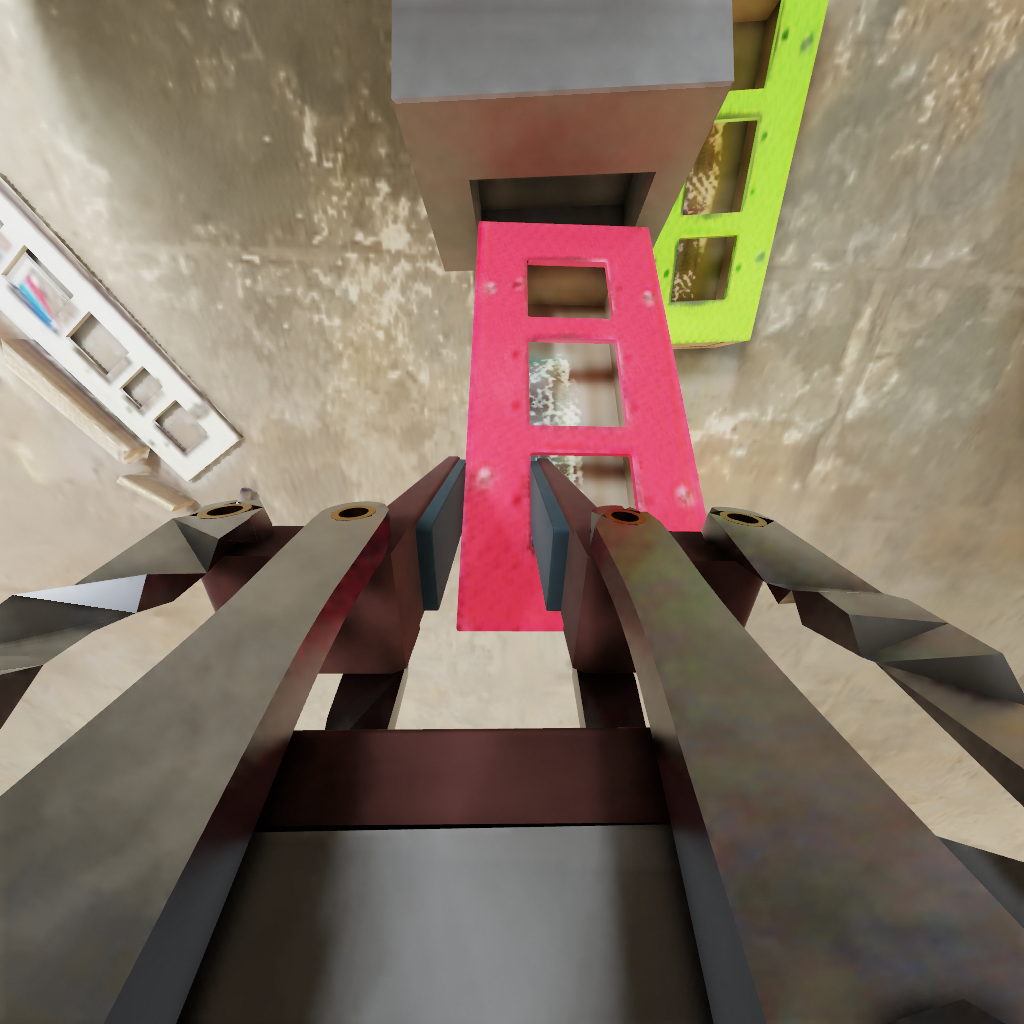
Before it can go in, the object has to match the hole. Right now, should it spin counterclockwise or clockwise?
counterclockwise
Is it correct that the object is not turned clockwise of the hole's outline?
No
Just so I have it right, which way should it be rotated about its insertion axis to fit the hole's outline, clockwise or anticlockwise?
Anticlockwise
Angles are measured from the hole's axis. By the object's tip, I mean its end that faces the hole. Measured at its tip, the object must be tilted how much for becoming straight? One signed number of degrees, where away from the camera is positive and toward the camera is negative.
-16°
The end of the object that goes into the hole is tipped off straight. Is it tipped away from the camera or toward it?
away
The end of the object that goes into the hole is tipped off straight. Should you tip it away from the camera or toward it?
toward
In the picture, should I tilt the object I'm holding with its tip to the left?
No
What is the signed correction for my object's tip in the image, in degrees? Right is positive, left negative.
2°
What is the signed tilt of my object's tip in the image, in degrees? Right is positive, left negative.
-2°
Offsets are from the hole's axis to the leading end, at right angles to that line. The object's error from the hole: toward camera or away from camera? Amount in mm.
Away from camera, 8.3 mm.
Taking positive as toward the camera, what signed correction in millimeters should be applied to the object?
+8.3 mm
